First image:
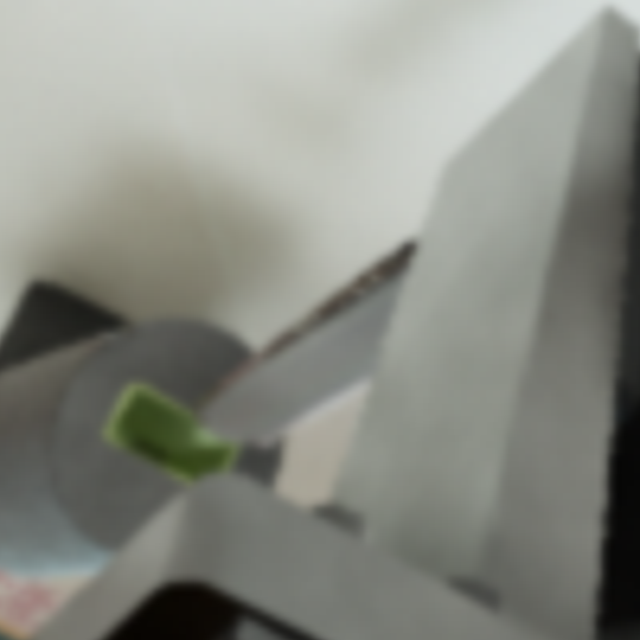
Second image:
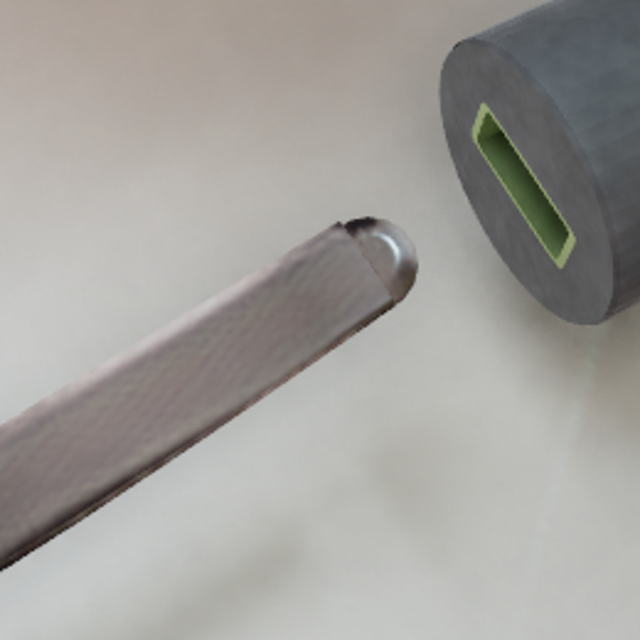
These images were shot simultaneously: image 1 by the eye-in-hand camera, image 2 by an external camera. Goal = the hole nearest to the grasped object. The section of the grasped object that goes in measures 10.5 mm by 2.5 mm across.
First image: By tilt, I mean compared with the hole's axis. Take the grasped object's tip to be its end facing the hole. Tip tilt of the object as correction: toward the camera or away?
As correction, the tip should be tilted 5.4° away from the camera.
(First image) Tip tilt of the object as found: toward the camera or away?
As found, the tip is tilted 5.4° toward the camera.
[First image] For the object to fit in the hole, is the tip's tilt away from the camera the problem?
No
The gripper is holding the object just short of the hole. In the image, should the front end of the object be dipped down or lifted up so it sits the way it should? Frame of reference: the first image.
up
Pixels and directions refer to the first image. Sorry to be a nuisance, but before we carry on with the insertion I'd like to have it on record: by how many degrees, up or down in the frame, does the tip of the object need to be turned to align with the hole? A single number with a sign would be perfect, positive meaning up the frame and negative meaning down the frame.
+12.0°
